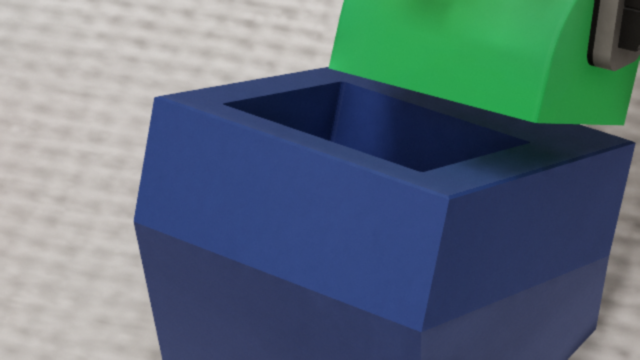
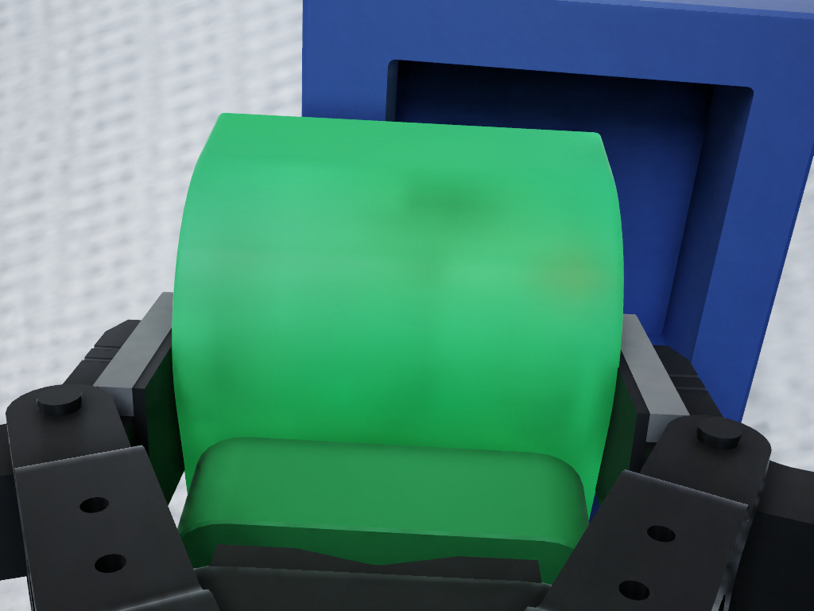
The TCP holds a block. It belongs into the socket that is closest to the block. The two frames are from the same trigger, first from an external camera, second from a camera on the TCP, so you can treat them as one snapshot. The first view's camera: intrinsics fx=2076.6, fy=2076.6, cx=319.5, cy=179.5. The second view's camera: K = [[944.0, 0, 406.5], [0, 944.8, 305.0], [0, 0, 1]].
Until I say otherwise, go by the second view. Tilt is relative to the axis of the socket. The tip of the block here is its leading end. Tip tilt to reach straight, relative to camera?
8° away from the camera.
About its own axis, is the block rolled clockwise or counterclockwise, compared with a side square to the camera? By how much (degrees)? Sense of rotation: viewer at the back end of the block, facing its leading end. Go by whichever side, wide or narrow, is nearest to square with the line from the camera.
counterclockwise, 1°
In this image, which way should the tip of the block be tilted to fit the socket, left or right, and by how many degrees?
Right, 2 degrees
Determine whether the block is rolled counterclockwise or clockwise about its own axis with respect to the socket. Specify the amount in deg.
counterclockwise, 1°
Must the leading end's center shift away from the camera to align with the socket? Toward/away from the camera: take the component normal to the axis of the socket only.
no
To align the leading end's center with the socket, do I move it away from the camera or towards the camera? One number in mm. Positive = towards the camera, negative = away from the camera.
+2
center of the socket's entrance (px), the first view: [379, 123]
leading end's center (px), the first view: [479, 97]
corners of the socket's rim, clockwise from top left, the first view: [220, 103], [342, 81], [531, 142], [421, 172]
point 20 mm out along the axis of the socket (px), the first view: [393, 54]
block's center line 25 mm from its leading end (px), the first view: [499, 7]
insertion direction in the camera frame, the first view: [-0.18, 0.95, 0.27]
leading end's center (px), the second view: [402, 282]
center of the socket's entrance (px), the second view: [546, 240]
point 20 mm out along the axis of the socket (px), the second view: [553, 287]
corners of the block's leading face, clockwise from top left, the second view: [217, 112], [602, 132], [552, 421], [240, 404]
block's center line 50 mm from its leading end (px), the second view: [387, 486]
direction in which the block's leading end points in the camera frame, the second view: [0.03, -0.57, 0.82]
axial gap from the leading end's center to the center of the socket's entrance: 15 mm
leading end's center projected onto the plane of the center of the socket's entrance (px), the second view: [408, 249]
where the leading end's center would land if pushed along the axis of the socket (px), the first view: [468, 148]
